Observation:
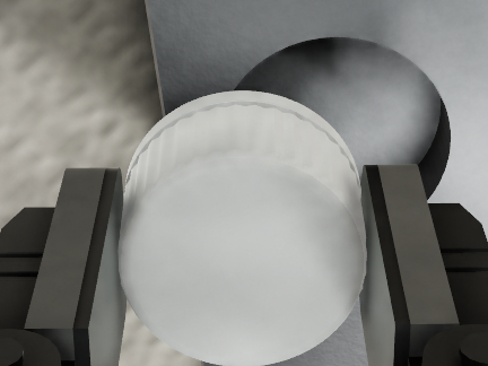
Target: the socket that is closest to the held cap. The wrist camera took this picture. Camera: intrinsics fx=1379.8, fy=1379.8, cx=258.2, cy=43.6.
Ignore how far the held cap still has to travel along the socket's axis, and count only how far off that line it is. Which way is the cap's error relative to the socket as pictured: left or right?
Left
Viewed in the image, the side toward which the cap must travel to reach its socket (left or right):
Right
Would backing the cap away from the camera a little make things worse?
Yes
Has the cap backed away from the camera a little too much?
Yes
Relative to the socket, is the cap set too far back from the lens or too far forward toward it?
Too far back from the lens, 3 mm.
